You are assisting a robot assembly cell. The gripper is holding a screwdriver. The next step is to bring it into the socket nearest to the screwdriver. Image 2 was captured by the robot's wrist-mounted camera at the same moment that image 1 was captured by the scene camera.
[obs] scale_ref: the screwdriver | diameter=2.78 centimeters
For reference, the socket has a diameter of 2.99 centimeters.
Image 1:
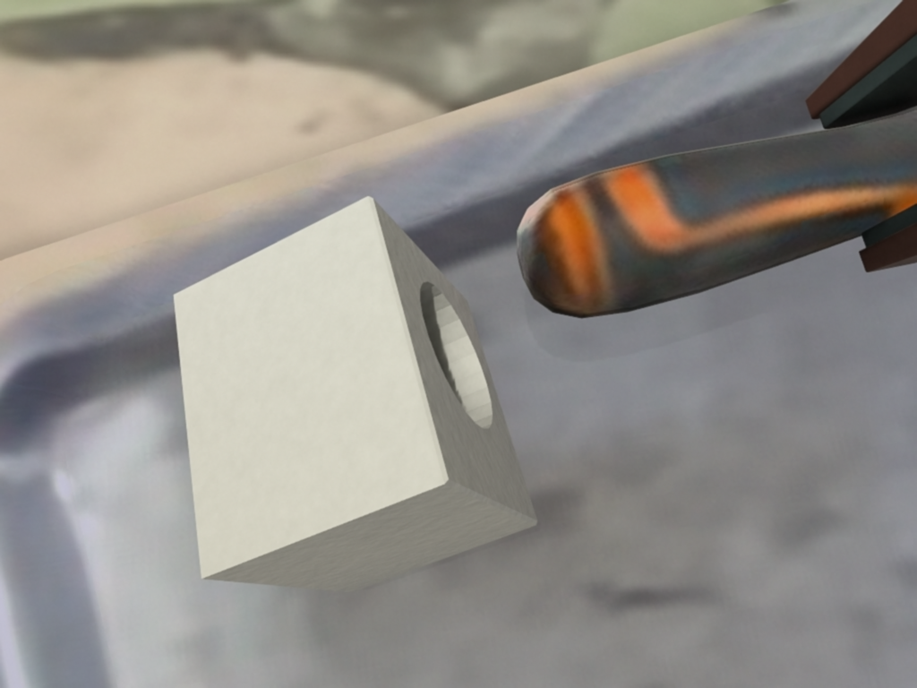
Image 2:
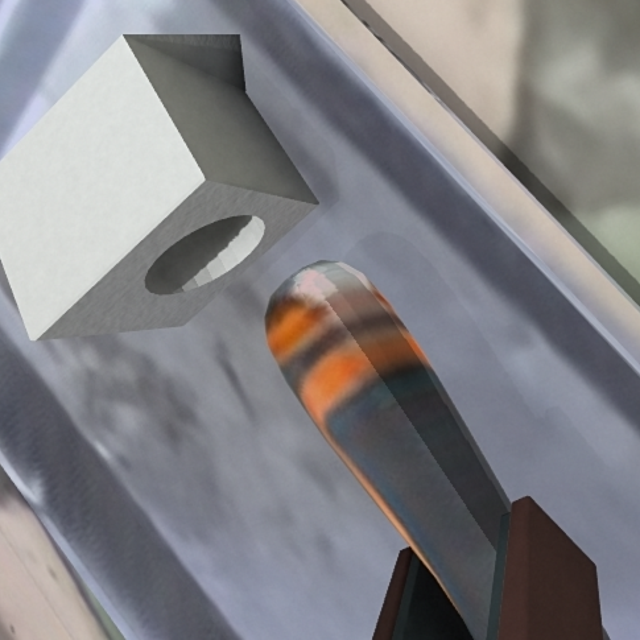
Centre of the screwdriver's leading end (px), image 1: [520, 265]
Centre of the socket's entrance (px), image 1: [458, 354]
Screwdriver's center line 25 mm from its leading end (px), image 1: [644, 234]
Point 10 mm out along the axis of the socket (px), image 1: [505, 333]
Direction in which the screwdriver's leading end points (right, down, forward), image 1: [-0.97, 0.24, 0.04]
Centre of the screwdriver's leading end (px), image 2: [293, 275]
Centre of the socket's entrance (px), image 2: [207, 255]
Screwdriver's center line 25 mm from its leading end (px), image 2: [357, 369]
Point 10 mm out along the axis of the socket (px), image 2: [226, 290]
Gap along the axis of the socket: 16.4 mm
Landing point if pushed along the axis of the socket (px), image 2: [259, 218]
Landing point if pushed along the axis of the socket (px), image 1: [446, 299]
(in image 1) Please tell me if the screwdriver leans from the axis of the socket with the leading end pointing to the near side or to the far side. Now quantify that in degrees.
11 degrees to the near side
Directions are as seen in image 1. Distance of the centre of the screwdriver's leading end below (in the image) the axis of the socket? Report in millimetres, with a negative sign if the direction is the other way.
-10.7
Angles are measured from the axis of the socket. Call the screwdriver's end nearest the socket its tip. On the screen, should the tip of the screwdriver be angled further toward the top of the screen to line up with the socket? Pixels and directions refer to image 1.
No
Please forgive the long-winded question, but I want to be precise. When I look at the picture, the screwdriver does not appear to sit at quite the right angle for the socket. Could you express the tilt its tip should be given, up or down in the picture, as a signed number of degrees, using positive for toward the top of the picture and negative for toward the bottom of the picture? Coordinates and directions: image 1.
-10°
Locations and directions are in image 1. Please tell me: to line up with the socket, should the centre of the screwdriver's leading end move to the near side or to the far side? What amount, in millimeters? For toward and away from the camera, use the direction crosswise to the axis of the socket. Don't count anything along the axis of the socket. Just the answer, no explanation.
10.3 mm to the near side
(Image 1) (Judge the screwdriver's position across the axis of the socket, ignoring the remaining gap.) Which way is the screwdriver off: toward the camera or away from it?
Away from the camera, 10.3 mm.
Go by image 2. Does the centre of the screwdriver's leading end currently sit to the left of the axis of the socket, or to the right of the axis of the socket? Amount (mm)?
14.4 mm right
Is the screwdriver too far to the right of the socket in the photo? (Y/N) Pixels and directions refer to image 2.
Y
